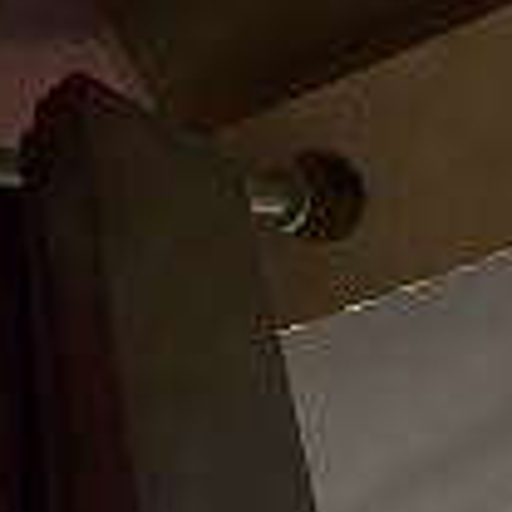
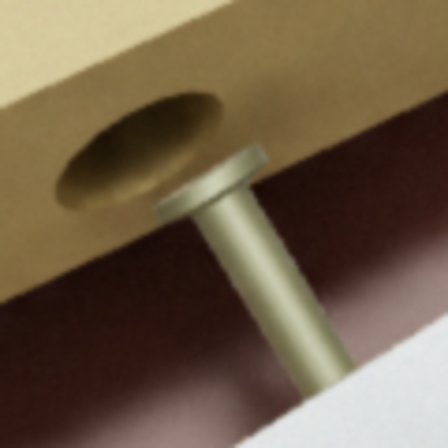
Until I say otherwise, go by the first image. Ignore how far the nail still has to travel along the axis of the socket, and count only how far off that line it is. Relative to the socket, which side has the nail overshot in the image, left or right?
Left

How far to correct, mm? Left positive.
-2.8 mm

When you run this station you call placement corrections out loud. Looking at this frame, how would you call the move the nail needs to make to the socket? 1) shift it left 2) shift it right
2

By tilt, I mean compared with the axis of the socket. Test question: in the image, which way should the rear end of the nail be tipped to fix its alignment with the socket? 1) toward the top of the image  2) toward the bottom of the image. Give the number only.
2

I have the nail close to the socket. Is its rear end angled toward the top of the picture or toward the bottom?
Top

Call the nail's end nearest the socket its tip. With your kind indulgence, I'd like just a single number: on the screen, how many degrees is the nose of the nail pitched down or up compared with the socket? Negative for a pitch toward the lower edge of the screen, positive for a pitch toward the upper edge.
-18°

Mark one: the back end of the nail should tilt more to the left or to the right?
right
